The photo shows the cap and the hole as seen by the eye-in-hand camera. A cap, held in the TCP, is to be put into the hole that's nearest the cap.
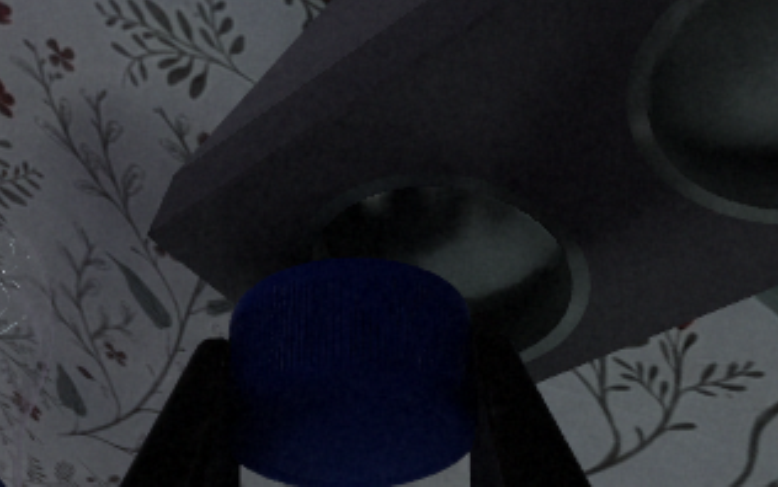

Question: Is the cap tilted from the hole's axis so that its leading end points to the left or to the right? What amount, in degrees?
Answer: left, 8 degrees

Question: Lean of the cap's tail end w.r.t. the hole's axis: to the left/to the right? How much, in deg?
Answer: right, 8 degrees

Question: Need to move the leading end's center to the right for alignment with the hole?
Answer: yes

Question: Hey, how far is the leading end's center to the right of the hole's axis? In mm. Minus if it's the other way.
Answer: -11

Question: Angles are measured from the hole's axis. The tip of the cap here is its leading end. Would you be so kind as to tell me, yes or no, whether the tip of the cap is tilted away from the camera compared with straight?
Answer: No

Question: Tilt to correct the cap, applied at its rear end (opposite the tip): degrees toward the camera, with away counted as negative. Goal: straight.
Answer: 7°

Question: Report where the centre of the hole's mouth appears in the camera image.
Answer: (438, 282)

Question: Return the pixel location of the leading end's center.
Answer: (350, 326)

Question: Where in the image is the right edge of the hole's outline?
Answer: (571, 298)

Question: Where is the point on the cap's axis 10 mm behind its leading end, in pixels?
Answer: (352, 417)

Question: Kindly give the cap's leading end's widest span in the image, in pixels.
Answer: 240 px

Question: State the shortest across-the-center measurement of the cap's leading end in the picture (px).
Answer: 126 px

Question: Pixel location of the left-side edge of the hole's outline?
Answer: (311, 266)

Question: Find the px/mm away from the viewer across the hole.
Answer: 5.1

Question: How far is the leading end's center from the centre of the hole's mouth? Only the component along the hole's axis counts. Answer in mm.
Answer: 7 mm

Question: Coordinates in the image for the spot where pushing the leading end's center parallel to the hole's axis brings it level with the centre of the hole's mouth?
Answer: (357, 275)

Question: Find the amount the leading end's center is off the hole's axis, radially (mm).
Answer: 11 mm
